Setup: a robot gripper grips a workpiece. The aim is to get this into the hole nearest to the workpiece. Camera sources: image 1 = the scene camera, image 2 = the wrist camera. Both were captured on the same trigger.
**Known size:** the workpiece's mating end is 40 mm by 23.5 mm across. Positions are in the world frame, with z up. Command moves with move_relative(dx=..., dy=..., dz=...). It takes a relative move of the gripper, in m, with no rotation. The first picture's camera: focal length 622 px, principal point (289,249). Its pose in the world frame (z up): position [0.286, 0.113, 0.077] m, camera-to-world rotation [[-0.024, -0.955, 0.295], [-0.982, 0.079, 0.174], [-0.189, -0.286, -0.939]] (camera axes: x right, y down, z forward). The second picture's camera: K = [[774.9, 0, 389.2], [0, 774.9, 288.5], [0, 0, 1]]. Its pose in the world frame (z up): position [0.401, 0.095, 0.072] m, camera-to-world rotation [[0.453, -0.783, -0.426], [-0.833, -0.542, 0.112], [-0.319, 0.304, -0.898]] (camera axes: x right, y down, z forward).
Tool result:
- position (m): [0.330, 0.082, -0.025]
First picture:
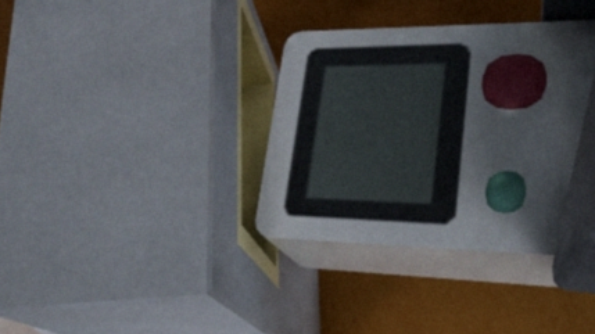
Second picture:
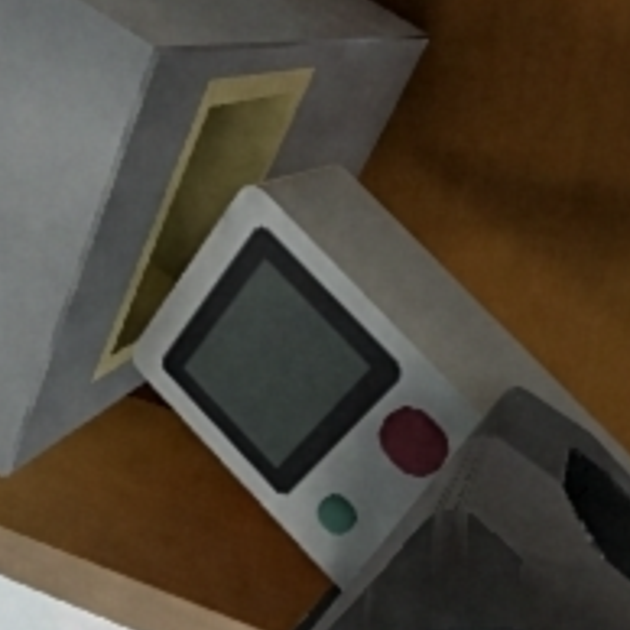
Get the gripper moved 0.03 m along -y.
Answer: move_relative(dx=0.000, dy=-0.030, dz=0.000)
